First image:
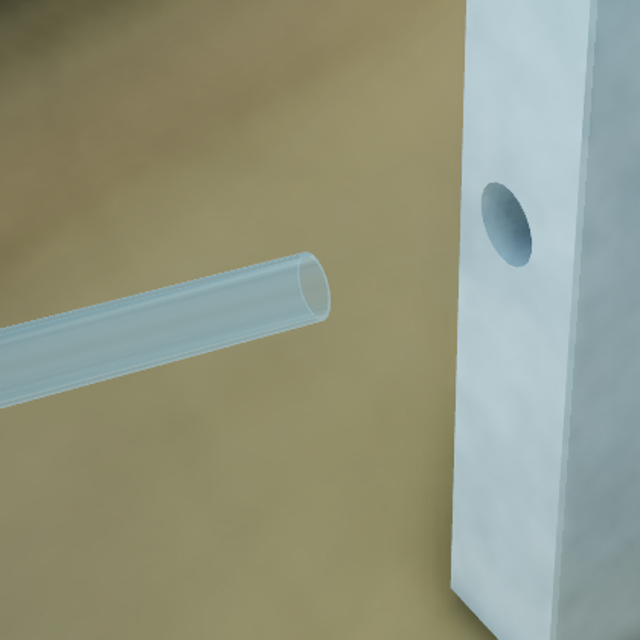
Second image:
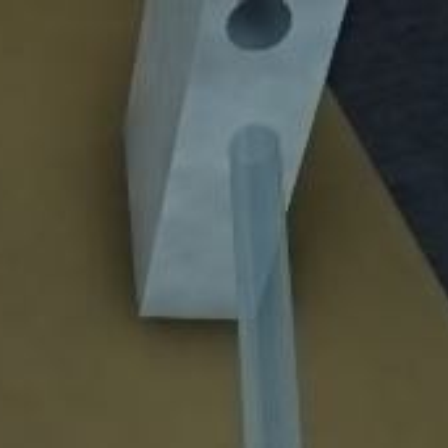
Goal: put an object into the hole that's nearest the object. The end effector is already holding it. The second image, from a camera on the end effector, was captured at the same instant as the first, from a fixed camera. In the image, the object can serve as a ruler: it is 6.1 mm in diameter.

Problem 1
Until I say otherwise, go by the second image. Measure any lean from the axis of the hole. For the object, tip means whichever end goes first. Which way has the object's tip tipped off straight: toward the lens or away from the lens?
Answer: Away from the lens, by 5.2°.
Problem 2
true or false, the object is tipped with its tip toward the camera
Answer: false
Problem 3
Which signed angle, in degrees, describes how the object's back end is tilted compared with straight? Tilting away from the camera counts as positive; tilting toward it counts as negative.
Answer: -5.2°
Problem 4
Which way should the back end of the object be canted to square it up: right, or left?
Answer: It should be canted right.
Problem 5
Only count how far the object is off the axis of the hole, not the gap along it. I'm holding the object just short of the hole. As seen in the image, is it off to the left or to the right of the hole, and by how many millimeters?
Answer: To the left, 2.1 mm
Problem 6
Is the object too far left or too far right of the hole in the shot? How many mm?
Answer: Left, 2.1 mm
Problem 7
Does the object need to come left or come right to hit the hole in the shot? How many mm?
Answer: Right, 2.1 mm
